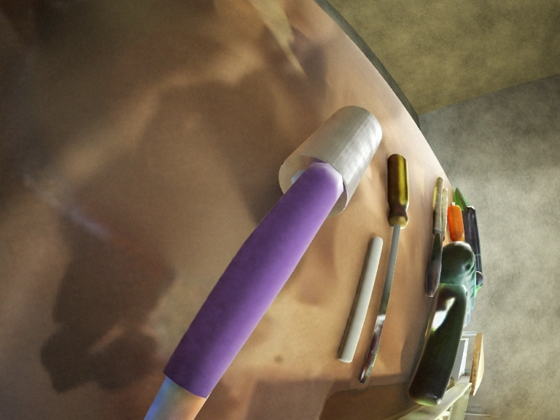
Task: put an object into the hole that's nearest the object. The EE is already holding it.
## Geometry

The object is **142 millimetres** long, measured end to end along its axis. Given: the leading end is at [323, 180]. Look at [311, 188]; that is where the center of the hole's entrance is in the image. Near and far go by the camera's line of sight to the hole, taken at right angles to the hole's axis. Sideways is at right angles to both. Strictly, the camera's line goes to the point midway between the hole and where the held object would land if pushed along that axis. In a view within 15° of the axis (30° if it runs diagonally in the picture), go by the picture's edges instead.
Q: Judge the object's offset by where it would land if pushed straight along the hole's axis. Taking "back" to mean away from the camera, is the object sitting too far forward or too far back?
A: too far forward

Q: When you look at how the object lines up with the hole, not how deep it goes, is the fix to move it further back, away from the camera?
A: Yes

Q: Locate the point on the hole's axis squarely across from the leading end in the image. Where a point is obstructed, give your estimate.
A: [309, 191]

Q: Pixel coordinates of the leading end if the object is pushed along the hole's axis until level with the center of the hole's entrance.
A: [325, 177]

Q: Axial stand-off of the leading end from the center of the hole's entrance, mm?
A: 1.7 mm

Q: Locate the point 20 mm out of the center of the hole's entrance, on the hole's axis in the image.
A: [279, 230]

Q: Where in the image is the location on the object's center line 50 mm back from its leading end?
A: [215, 325]

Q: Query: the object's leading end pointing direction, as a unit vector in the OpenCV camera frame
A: [0.50, -0.61, 0.61]
